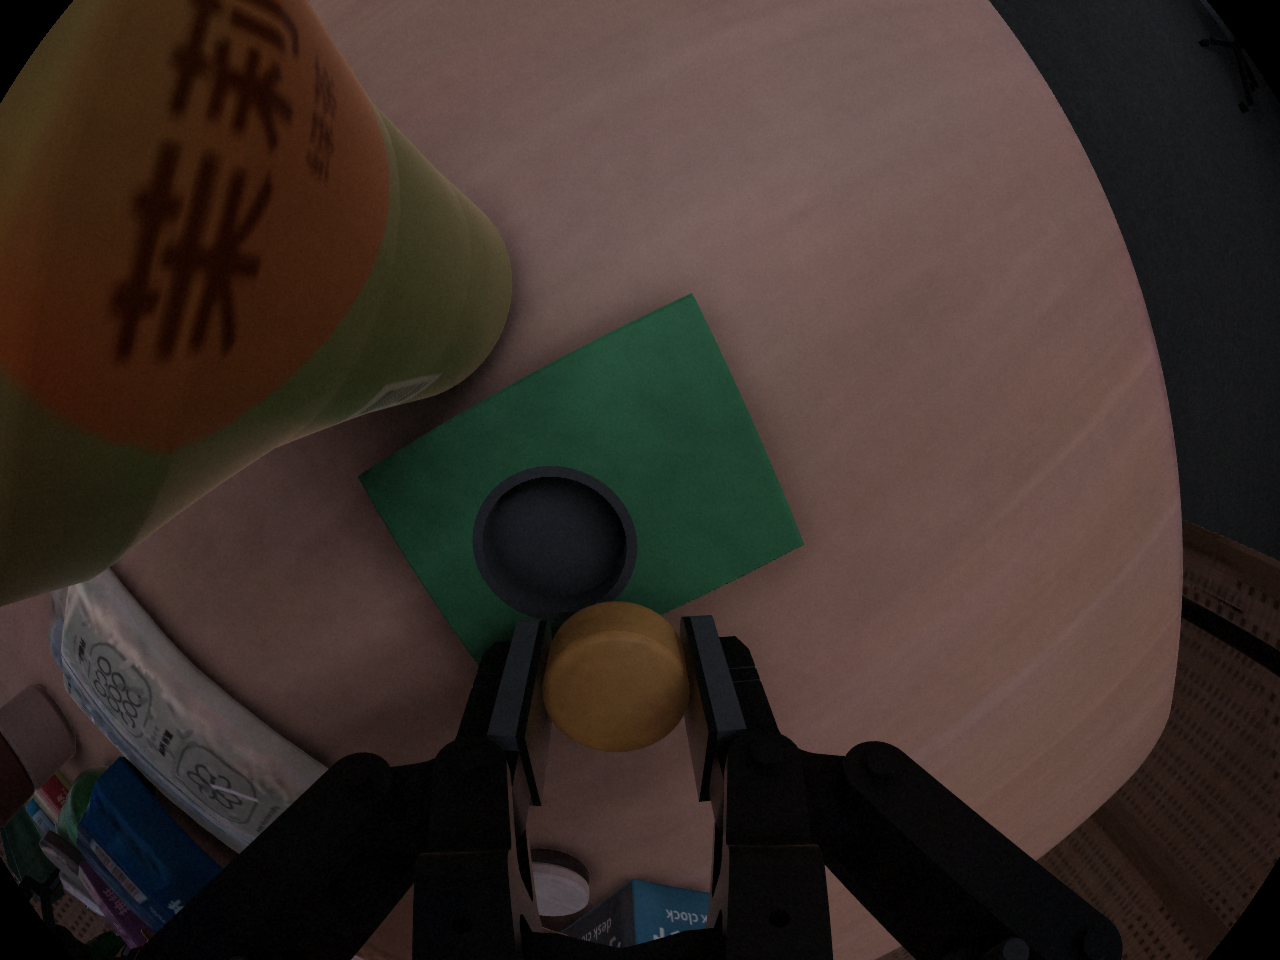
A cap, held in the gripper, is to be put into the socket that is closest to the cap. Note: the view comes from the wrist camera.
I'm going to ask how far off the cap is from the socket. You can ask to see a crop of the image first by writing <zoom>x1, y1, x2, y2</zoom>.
<zoom>420, 420, 840, 840</zoom>
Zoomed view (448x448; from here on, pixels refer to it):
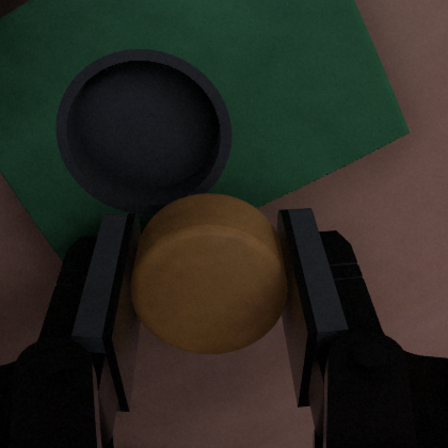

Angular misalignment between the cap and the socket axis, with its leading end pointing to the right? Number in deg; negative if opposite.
1

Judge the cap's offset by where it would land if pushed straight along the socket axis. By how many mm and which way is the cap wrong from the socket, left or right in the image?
17.6 mm right

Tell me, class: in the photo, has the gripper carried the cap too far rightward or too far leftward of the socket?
It has carried it too far rightward.

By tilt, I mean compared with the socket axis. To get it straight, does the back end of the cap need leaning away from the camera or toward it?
Away from the camera

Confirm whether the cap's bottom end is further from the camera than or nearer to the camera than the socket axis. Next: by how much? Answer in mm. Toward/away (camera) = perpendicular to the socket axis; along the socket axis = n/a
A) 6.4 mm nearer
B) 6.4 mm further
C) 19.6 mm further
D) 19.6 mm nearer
C

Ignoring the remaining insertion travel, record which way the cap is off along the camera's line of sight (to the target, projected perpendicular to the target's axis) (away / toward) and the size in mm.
Away, 19.6 mm

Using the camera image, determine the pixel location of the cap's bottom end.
x=209, y=256

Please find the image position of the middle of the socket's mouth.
x=142, y=136

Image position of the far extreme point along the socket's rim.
x=137, y=204

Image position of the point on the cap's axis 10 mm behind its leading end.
x=209, y=280

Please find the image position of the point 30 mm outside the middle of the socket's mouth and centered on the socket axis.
x=124, y=197

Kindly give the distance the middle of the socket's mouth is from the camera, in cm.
12.6 cm

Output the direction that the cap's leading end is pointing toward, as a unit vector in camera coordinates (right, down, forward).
[-0.04, -0.16, 0.99]

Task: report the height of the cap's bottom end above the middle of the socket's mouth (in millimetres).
16.3

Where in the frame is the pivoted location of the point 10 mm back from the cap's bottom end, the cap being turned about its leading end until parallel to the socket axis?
x=210, y=283

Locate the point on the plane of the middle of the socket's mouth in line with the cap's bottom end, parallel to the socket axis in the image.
x=209, y=219
